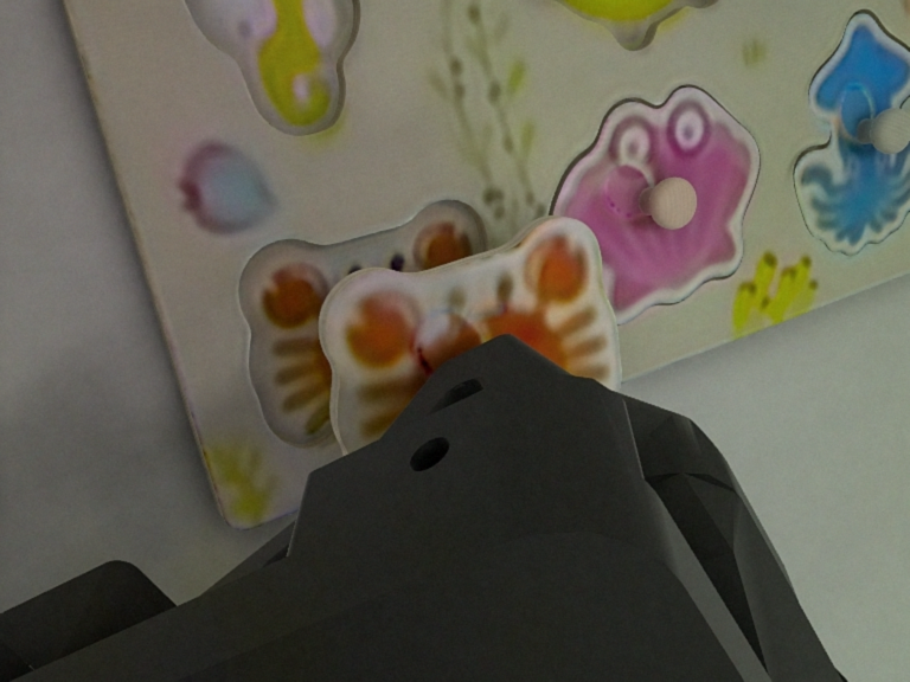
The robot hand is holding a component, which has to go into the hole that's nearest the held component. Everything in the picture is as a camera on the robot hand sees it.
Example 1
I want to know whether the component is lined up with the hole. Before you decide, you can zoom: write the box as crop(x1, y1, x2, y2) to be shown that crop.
crop(130, 90, 660, 620)
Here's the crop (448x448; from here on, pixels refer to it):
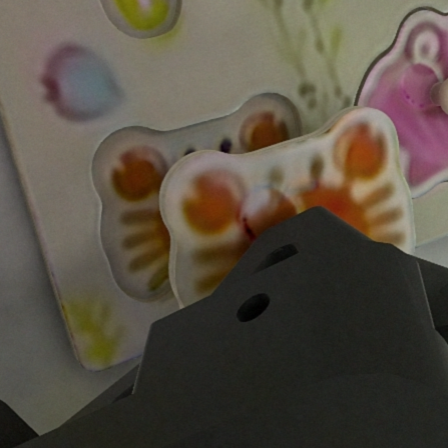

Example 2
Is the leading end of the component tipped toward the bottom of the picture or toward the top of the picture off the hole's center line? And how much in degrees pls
up, 1.3 degrees

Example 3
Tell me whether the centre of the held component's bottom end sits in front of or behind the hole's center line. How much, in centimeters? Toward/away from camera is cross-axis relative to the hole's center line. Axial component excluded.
behind, 0.44 cm

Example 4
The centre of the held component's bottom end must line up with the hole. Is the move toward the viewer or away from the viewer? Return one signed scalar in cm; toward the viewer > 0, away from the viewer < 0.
0.44

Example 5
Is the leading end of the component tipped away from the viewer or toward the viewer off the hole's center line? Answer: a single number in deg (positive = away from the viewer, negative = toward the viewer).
1.2

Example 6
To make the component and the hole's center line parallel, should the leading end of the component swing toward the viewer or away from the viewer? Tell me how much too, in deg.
toward, 1.2 degrees

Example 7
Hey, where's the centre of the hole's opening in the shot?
(212, 195)

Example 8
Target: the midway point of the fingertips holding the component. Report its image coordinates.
(310, 246)

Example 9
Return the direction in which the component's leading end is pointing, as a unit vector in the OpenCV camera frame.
[-0.45, -0.21, 0.87]

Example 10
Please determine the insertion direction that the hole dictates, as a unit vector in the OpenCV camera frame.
[-0.48, -0.19, 0.86]

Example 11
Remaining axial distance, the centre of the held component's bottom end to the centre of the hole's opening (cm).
3.21 cm

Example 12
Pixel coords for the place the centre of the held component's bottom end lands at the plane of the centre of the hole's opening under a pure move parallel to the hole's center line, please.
(228, 197)
